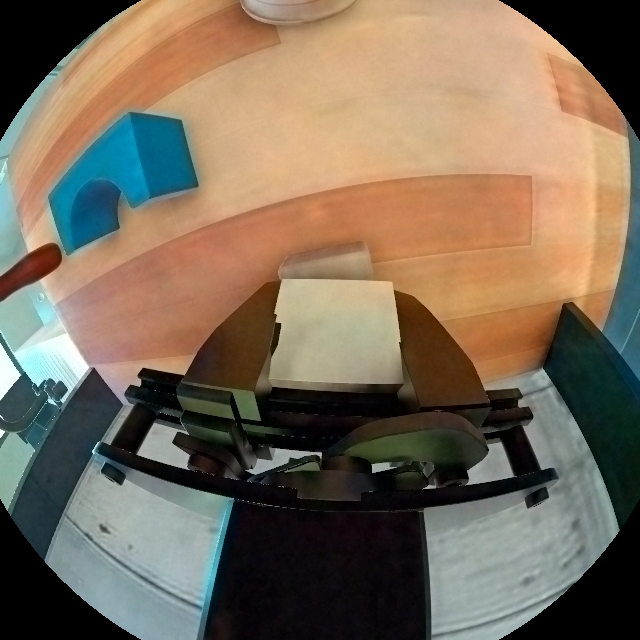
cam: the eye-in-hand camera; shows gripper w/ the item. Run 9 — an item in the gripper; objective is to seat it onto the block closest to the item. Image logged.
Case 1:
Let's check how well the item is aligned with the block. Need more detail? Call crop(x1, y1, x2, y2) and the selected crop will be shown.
crop(260, 200, 480, 420)
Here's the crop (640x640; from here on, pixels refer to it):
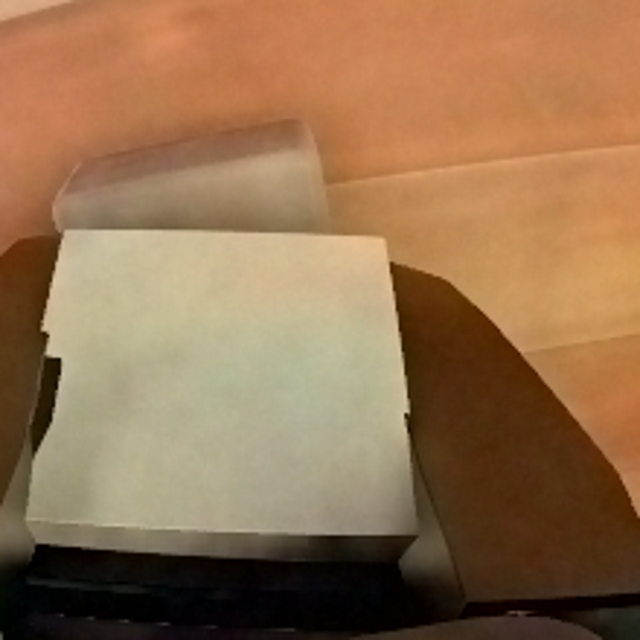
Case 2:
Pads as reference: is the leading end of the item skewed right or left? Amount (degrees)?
0°
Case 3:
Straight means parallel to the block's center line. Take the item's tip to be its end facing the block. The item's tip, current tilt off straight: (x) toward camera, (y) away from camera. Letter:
x
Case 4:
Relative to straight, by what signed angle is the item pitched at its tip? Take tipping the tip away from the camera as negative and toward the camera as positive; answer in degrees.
+21°
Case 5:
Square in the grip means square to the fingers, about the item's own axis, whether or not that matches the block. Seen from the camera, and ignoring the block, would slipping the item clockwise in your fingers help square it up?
Yes
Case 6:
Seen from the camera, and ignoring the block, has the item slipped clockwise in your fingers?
No
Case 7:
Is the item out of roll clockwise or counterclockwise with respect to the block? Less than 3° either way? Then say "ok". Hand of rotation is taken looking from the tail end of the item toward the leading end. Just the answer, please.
clockwise
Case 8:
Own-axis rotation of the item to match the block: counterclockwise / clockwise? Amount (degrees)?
counterclockwise, 13°
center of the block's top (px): (207, 291)
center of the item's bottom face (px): (223, 327)
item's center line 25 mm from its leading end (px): (213, 553)
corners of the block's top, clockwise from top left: (43, 200), (319, 145), (353, 376), (115, 411)
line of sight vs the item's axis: 52°
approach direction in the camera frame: [0.08, -0.54, 0.84]
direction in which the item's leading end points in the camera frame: [0.07, -0.81, 0.58]
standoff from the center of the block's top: 7.3 mm
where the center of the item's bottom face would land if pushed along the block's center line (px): (224, 294)
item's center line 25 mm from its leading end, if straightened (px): (213, 492)
